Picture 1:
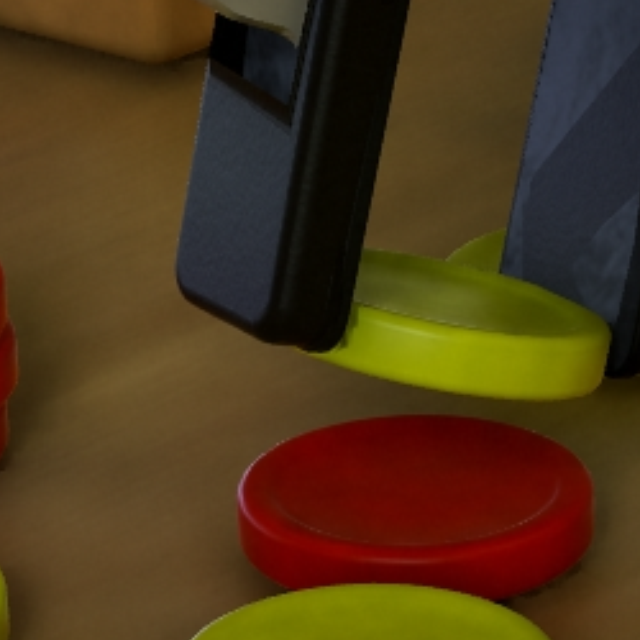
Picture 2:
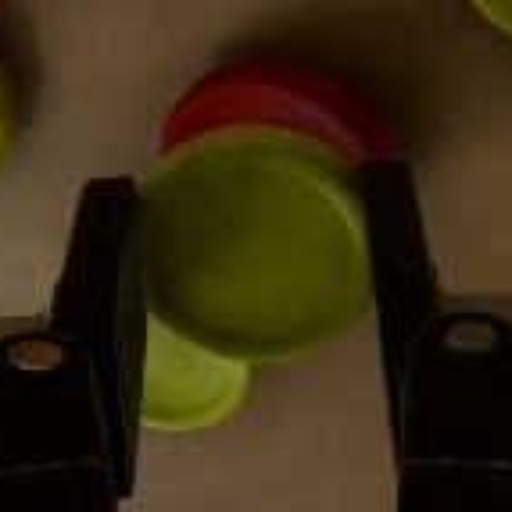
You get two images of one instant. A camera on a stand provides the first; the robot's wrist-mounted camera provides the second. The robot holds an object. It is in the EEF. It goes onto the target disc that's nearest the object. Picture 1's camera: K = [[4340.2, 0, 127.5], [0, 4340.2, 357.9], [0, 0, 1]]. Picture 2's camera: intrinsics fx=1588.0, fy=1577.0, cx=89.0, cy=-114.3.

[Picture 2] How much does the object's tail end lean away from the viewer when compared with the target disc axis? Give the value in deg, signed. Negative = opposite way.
-9.7
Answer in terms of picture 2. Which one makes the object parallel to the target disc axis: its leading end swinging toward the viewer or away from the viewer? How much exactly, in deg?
toward, 9.7°
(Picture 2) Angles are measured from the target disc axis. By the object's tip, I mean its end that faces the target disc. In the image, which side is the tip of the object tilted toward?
Left
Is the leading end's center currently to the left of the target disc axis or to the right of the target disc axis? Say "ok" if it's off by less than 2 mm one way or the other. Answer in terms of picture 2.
ok
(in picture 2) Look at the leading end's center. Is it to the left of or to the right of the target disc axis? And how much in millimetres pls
right, 1.0 mm
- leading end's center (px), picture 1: (422, 351)
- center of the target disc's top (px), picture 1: (414, 479)
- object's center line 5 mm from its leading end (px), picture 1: (433, 296)
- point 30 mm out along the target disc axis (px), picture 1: (406, 162)
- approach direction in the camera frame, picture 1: [0.05, 0.93, 0.38]
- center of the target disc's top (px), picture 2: (270, 179)
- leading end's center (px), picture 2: (253, 233)
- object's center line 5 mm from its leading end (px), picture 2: (254, 254)
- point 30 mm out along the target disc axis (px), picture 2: (206, 315)
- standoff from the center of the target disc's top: 12.2 mm
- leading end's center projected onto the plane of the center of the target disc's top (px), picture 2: (277, 182)
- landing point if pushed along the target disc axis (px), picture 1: (425, 478)
